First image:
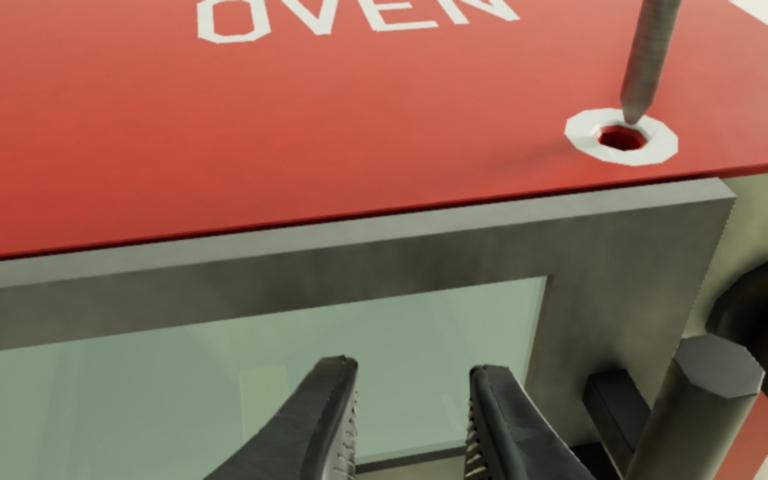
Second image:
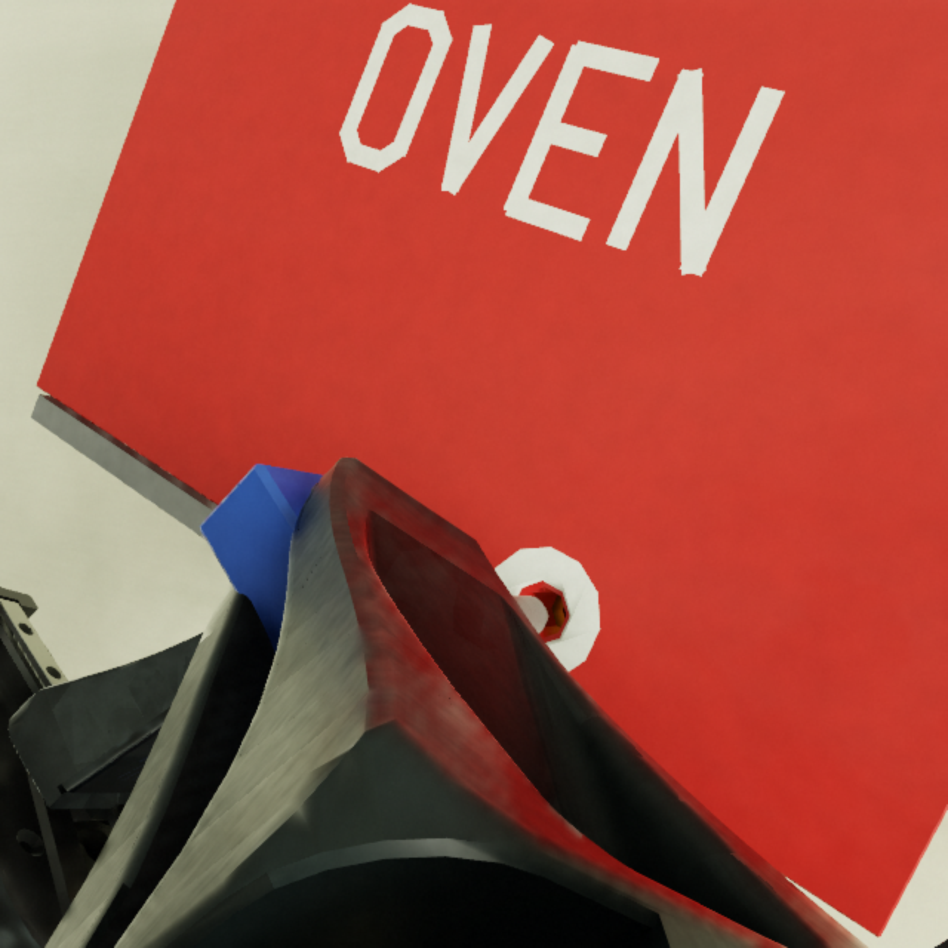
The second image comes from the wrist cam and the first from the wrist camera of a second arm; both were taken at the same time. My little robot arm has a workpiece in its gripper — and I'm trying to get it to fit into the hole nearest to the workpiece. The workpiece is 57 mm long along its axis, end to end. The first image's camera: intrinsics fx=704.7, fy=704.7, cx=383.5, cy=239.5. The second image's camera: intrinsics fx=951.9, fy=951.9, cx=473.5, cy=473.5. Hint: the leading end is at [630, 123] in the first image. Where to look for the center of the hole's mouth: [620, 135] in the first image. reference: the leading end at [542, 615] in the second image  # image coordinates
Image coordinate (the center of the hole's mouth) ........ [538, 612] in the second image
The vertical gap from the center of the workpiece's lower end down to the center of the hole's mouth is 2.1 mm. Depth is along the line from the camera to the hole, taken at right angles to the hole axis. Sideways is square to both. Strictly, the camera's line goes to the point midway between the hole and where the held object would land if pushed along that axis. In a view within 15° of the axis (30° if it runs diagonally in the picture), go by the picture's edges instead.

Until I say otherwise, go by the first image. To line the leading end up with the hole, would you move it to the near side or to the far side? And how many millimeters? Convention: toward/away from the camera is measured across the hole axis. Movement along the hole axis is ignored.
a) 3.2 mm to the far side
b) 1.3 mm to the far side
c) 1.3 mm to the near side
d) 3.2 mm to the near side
c
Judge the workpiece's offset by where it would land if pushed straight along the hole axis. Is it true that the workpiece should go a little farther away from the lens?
No
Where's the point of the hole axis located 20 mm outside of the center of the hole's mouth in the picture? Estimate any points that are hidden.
[647, 30]
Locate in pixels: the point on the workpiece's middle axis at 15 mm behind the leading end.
[650, 44]
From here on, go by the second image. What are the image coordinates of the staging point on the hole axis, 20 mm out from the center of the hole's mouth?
[474, 617]
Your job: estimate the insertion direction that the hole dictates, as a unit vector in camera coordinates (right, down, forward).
[0.50, 0.09, 0.86]
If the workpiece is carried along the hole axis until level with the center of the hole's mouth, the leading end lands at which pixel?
[548, 615]
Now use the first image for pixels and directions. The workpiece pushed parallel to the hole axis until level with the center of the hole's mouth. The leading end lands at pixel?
[627, 133]
